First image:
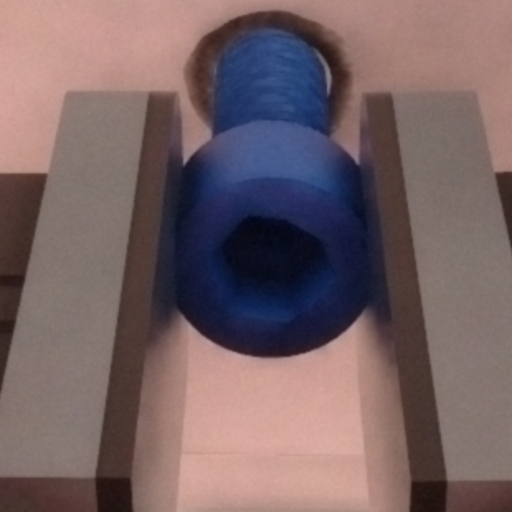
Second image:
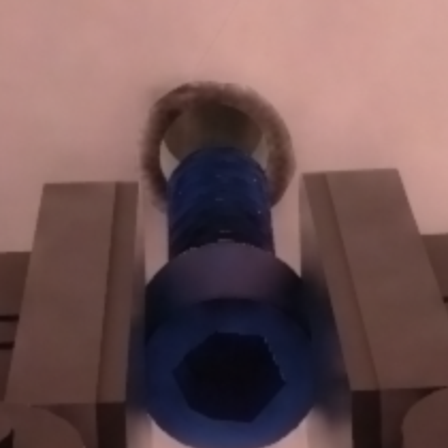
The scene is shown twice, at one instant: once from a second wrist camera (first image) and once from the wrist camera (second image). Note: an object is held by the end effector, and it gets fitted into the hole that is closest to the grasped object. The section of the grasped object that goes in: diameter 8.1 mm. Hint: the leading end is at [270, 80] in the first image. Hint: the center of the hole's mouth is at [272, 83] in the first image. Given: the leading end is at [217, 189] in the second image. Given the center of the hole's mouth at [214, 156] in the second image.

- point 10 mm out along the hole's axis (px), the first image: [273, 162]
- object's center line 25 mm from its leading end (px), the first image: [271, 246]
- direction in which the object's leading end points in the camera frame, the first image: [0.02, -0.44, 0.90]
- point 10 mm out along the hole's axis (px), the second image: [216, 194]
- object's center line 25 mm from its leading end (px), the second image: [227, 354]
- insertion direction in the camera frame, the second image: [0.00, -0.19, 0.98]
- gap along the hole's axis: 3 mm
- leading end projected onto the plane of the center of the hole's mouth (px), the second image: [216, 179]
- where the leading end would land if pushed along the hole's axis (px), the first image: [270, 61]
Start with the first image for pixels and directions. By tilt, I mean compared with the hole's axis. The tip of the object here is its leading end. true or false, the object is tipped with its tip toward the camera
false
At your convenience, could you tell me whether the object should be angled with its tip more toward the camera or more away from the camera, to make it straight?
Toward
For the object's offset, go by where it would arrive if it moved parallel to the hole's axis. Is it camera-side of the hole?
Yes.
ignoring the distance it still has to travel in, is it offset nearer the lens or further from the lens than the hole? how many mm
nearer the lens, 2 mm
